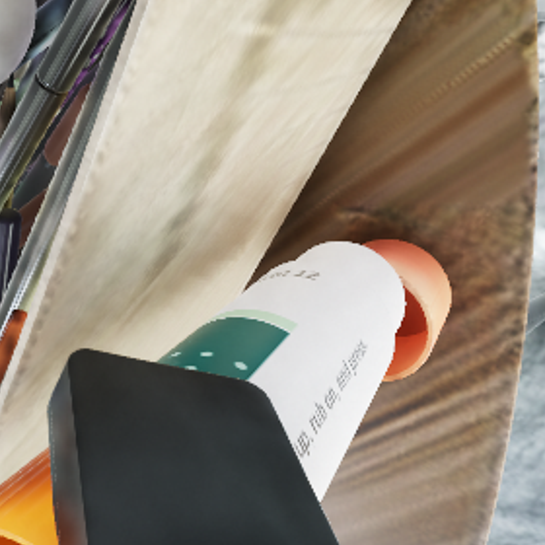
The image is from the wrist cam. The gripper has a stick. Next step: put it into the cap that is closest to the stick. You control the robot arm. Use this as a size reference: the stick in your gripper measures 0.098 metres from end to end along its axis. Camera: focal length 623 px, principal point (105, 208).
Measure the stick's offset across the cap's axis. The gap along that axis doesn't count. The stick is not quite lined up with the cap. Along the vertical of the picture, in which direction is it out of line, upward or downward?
Upward

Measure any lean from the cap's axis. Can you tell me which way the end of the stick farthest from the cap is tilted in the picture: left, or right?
Right

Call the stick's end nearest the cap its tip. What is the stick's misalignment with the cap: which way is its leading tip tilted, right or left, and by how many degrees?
Left, 2 degrees

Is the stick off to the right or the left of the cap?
It's off to the left.

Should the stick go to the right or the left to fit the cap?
It should go to the right.

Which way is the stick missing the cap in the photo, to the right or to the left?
It's missing it to the left.
